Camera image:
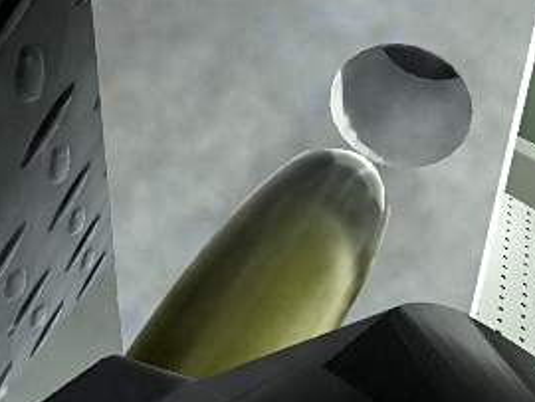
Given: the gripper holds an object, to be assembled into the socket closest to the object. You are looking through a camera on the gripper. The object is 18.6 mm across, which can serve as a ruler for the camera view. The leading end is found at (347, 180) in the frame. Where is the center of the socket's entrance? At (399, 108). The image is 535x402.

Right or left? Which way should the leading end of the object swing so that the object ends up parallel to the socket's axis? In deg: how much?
Left, 7°
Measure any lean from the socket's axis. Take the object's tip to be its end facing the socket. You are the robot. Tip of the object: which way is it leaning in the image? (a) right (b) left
a
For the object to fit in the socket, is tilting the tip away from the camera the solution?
Yes
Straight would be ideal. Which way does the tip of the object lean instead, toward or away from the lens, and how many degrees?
Toward the lens, 6°
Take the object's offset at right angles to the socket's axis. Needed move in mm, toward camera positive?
5.4 mm
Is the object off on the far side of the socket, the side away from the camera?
Yes
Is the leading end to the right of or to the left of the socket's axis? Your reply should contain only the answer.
Left
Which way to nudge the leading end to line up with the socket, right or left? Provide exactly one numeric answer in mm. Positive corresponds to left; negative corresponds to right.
-2.4
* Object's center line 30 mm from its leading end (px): (242, 329)
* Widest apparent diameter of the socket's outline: 144 px
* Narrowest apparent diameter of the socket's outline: 123 px
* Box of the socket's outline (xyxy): [330, 43, 472, 168]
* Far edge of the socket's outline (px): (374, 161)
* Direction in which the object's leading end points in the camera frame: [0.50, -0.60, 0.62]
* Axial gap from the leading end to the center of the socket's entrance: 12.6 mm
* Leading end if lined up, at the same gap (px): (378, 156)
